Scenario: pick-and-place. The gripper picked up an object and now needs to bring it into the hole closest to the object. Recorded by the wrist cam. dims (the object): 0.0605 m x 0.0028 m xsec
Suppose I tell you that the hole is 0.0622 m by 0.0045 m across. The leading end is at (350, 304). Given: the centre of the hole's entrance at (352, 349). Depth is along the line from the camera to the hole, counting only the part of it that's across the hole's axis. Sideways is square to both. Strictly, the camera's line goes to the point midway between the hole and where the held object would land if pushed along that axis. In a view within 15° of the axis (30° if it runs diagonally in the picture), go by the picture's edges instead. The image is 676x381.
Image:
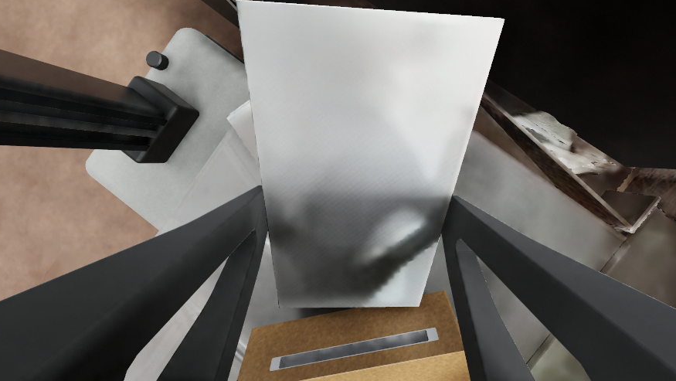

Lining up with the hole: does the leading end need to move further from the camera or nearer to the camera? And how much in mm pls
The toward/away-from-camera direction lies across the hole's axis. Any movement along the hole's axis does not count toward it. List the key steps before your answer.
Leading end at (350, 304), hole at (352, 349)
Gap along the axis ≈ 9.8 mm
Pushed straight in, it lands at (355, 318)
Its miss has a component of 25.8 px further from the camera
Scale that way ≈ 2.19 px/mm
Offset = 25.8 / 2.19 = 11.8 mm
So: Nearer, 11.8 mm
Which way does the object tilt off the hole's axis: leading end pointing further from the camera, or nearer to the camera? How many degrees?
Further, 11 deg
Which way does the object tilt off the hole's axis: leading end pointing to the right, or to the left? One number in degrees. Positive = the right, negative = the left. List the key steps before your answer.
Leading end at (350, 304)
50 mm back along its center line: (357, 218)
If it were straight, that would be at (316, 214)
The difference has a component of 34.8 px to the right
At about 2.88 px/mm, that's 34.8 / 2.88 = 12.1 mm
Its tail end leans asin(12.1 / 50) = 14° that way, so its leading end points to the left
So: -14
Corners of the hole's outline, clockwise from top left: (280, 357), (426, 329), (428, 340), (278, 368)
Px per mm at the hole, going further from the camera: 2.4
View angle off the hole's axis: 32 deg
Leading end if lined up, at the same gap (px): (346, 335)
